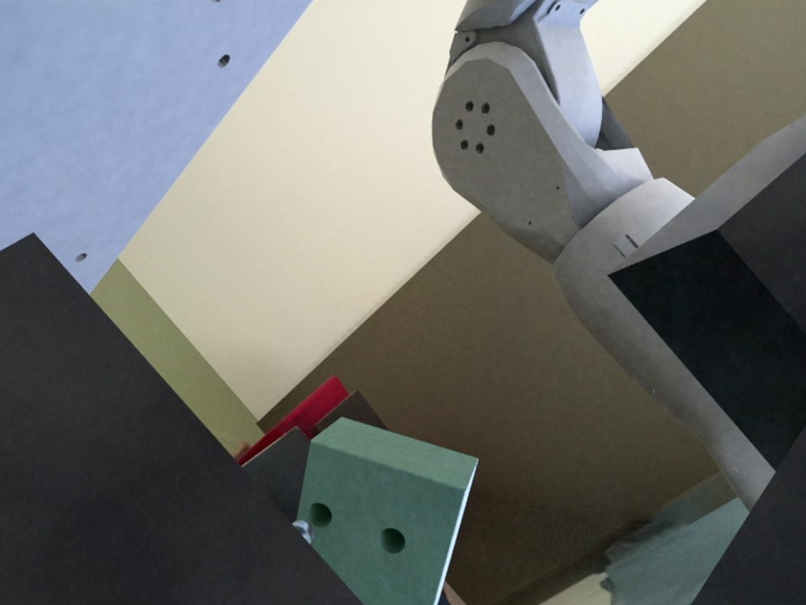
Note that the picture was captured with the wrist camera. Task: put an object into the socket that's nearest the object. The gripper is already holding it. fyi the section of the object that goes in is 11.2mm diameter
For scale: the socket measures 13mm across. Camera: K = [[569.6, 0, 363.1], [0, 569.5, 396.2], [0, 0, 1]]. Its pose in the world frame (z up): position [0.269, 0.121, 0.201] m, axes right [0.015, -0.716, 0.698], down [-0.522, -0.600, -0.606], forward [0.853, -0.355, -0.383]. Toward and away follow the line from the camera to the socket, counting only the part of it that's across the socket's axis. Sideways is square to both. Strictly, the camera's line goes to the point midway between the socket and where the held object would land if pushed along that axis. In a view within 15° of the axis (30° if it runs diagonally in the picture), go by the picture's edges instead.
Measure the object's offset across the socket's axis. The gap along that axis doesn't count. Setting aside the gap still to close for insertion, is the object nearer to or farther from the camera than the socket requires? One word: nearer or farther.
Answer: nearer
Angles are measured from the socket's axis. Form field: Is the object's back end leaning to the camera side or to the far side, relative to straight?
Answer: The back end leans 15° to the camera side.
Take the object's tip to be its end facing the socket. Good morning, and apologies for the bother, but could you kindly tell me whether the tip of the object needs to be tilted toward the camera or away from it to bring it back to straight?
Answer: Toward
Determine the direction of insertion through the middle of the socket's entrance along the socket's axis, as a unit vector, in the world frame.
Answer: [0.91, -0.41, 0.00]
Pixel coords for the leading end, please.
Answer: [301, 532]
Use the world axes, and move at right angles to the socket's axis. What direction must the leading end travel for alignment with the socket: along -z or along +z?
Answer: -z
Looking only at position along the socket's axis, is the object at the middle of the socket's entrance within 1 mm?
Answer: No
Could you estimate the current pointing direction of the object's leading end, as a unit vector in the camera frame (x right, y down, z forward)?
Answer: [0.08, -0.10, 0.99]
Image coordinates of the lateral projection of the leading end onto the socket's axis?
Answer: [293, 543]
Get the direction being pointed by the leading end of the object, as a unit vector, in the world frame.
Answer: [0.90, -0.35, -0.26]
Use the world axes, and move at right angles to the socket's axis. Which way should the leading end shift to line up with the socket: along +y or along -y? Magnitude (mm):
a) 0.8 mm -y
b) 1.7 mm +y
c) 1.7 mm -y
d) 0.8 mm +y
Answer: c
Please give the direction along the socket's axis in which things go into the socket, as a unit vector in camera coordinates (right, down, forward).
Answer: [0.31, -0.23, 0.92]
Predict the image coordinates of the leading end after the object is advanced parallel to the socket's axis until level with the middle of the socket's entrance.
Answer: [327, 504]
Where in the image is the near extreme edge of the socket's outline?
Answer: [327, 506]
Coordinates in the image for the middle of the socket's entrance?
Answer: [319, 515]
